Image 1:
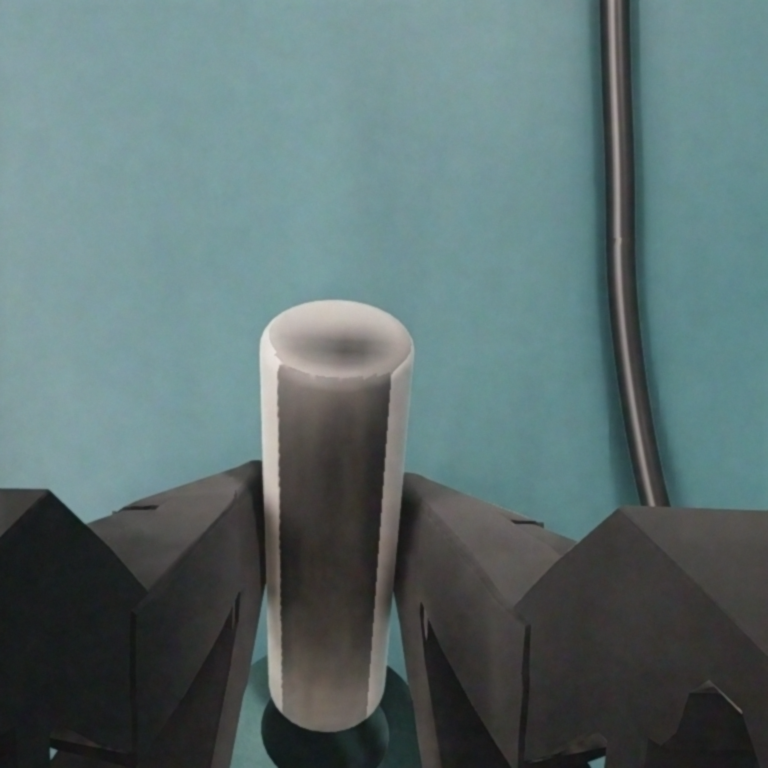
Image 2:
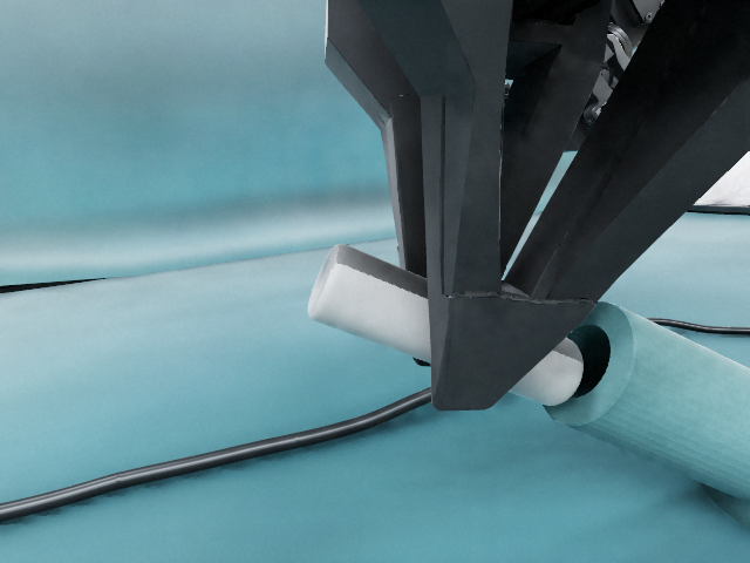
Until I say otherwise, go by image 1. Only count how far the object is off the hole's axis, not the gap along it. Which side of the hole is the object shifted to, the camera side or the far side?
The far side, 4.4 mm.
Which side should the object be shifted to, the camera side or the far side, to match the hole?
The camera side, 4.4 mm.
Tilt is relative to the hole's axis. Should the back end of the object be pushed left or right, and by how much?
Right, 5.9°
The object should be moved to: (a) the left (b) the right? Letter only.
b
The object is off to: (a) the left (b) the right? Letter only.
a
